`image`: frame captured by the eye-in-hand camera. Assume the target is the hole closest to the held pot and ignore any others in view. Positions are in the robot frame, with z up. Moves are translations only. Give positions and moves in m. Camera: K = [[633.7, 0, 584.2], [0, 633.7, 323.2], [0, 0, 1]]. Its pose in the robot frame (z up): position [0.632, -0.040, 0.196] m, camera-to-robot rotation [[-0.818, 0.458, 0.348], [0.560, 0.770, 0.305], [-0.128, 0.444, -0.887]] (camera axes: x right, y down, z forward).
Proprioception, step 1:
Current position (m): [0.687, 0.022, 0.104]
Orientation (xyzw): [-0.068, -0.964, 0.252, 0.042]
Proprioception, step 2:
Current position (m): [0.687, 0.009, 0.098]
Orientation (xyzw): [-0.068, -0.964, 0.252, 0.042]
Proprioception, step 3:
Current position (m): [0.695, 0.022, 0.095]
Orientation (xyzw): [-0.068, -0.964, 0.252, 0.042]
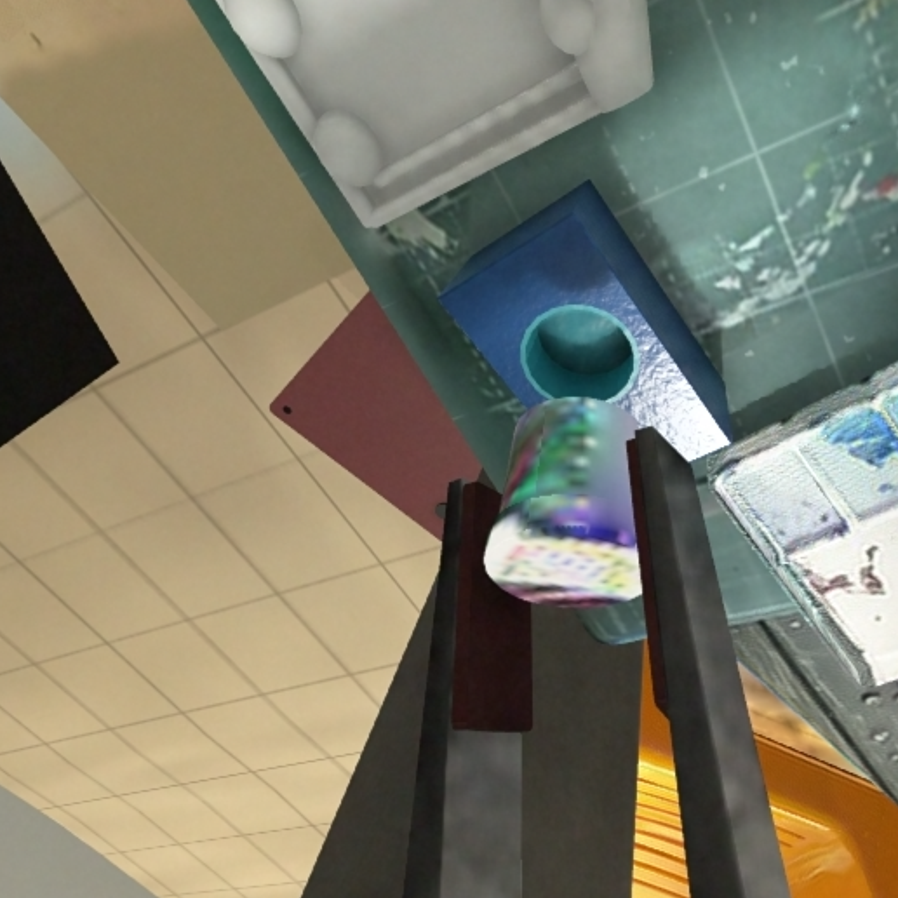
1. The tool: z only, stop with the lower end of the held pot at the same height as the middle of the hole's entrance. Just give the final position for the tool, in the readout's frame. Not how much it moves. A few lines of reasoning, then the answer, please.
Now at [0.695, 0.022, 0.095]
Move by [0.000, 0.000, -0.044]
x: 0.695 + 0.000 = 0.695
y: 0.022 + 0.000 = 0.022
z: 0.095 - 0.044 = 0.051
Final answer: [0.695, 0.022, 0.051]
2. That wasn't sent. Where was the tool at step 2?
[0.687, 0.009, 0.098]
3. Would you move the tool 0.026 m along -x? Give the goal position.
[0.669, 0.022, 0.095]
